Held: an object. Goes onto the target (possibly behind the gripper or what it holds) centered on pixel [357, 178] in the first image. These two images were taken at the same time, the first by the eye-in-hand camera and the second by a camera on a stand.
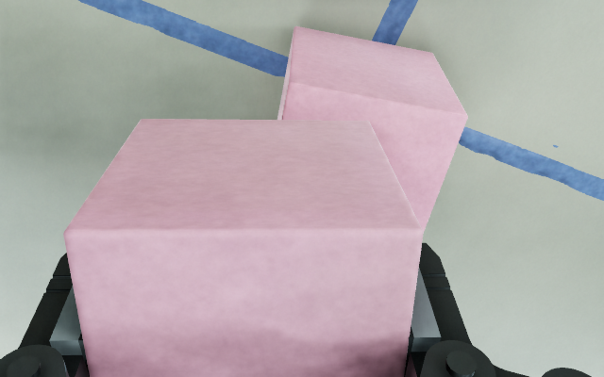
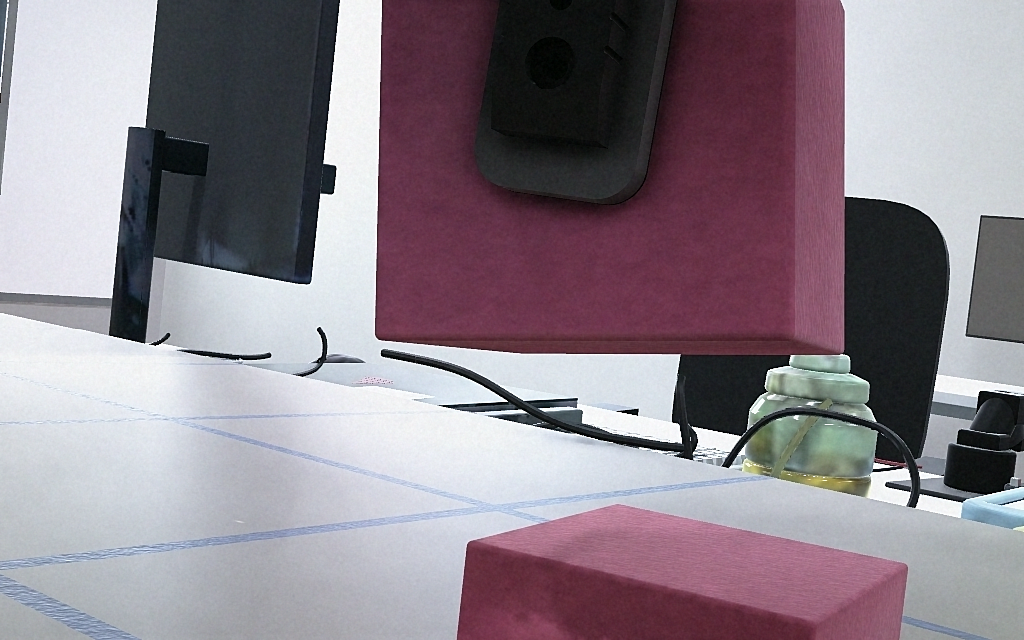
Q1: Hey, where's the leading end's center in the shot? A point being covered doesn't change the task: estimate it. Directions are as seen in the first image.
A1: (257, 216)
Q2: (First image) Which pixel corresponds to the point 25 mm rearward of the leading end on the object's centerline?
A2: (254, 266)
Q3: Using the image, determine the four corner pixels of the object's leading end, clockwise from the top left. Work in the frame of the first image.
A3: (139, 117), (369, 119), (355, 299), (159, 301)
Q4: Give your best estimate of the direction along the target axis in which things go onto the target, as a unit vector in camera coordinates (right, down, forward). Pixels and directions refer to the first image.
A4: [0.02, -0.53, 0.84]
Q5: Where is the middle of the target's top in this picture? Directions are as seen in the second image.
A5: (698, 552)
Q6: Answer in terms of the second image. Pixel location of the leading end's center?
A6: (629, 348)
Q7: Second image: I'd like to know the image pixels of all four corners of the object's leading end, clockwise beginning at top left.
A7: (372, 340), (793, 340), (844, 355), (517, 353)
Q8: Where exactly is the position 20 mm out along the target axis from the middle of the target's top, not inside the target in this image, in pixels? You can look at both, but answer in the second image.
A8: (711, 437)
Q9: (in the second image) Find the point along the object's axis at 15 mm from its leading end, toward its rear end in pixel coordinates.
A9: (630, 249)
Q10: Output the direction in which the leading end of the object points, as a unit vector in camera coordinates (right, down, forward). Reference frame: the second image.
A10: [-0.02, 1.00, -0.05]
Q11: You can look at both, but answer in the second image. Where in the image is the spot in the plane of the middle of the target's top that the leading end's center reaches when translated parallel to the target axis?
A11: (603, 577)
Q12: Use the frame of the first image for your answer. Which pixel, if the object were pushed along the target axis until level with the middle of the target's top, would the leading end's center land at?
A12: (266, 155)
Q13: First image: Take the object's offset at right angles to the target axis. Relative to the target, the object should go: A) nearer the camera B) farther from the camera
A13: B
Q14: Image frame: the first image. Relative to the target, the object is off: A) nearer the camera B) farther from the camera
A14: A
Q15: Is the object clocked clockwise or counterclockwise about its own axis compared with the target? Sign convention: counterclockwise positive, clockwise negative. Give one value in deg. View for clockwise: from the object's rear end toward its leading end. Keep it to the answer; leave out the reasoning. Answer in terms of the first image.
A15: 9
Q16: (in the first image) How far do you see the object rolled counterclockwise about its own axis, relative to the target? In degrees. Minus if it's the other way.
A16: 9
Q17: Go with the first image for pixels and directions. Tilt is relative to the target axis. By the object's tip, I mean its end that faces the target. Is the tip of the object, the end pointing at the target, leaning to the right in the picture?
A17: No
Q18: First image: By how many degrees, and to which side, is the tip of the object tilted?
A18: 4° to the left
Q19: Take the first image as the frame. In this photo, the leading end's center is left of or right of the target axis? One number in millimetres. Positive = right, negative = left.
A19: -30.7
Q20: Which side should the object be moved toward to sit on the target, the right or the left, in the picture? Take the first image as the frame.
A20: right
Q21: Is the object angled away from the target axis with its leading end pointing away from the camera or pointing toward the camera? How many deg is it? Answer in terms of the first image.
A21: away, 7°
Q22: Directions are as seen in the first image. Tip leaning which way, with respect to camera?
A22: Away from the camera.
